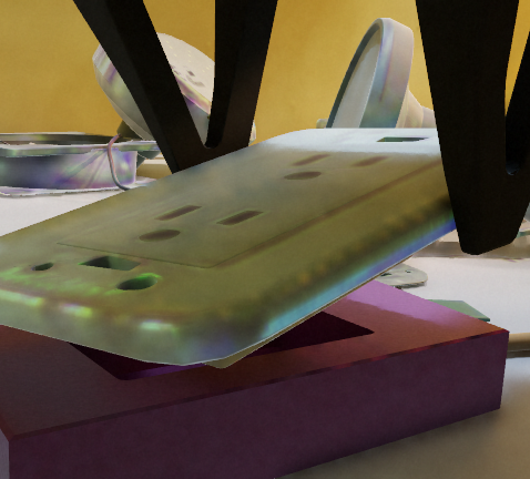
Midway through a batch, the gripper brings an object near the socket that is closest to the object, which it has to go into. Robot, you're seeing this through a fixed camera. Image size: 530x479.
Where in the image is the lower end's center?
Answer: (273, 296)

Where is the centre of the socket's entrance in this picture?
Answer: (216, 329)

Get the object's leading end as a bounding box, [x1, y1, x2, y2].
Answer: [127, 245, 407, 370]

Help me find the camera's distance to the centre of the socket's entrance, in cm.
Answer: 16.9 cm

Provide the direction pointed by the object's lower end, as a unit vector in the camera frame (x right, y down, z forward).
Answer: [0.15, 0.93, 0.33]

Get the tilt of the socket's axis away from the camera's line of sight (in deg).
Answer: 71°

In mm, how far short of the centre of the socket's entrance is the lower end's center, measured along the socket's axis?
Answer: 9.6 mm

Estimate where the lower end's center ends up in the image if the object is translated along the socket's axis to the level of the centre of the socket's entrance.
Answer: (271, 338)

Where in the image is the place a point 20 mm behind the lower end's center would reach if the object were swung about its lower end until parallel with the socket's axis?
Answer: (278, 206)

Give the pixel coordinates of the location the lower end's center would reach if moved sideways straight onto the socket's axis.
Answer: (218, 288)

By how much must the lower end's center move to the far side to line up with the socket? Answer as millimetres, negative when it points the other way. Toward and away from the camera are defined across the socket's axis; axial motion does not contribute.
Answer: 4.6

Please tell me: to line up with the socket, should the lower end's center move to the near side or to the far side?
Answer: Far side

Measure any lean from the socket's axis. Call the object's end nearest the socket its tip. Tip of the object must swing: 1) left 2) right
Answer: 1

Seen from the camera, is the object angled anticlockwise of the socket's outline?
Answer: Yes

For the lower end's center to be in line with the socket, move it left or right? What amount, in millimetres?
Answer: Left, 12.2 mm

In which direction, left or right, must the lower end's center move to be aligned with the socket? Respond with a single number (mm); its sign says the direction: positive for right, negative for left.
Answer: -12.2

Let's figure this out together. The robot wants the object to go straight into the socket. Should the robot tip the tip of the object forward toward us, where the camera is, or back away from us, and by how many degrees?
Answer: Forward toward us, 7 degrees.
